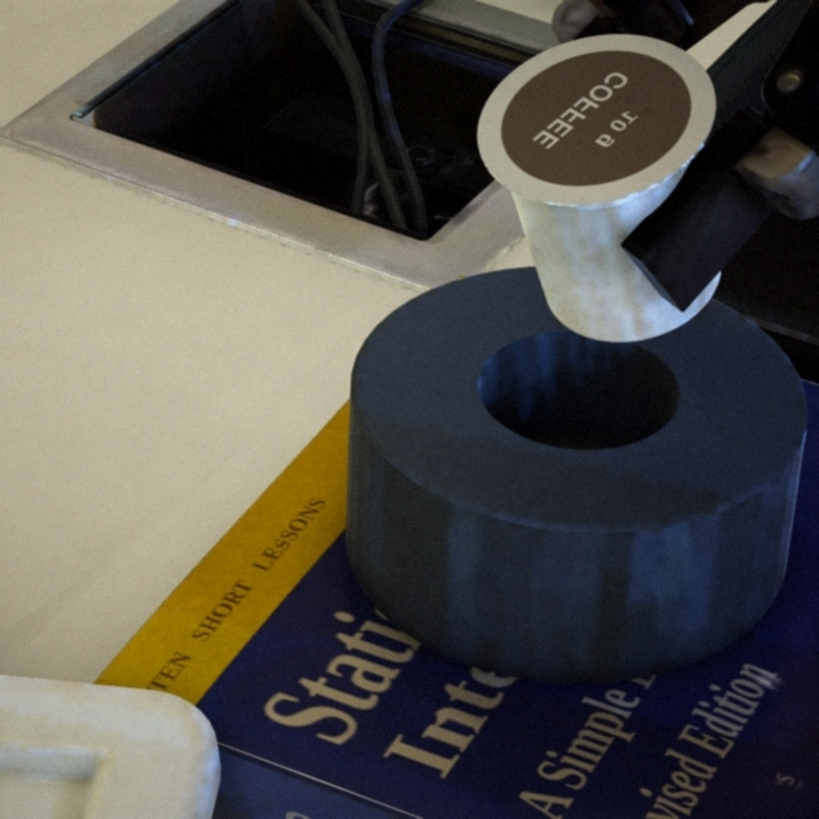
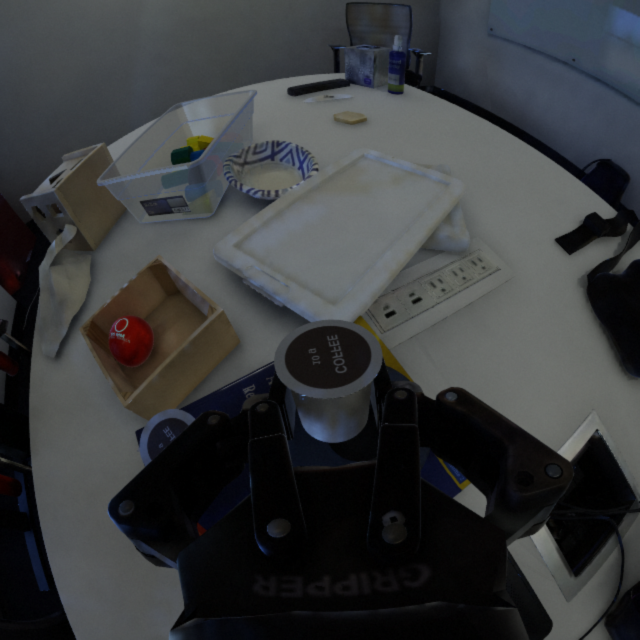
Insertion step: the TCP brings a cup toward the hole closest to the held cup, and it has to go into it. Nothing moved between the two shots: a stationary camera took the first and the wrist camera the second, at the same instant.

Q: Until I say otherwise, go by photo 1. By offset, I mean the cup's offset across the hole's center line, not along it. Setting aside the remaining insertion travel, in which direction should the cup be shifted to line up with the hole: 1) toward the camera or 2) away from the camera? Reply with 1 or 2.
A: 2
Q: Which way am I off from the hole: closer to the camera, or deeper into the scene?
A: Closer to the camera.
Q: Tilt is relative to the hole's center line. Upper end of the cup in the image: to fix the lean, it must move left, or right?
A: right
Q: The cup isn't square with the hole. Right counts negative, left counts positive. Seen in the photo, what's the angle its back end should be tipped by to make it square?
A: -13°
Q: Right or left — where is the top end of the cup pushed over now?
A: It is pushed over to the left.
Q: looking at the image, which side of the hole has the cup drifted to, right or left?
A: right
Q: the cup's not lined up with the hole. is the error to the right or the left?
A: to the right
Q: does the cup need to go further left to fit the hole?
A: yes
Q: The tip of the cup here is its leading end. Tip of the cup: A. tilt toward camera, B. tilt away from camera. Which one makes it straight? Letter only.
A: A
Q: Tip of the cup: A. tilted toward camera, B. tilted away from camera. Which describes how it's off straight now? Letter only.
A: B
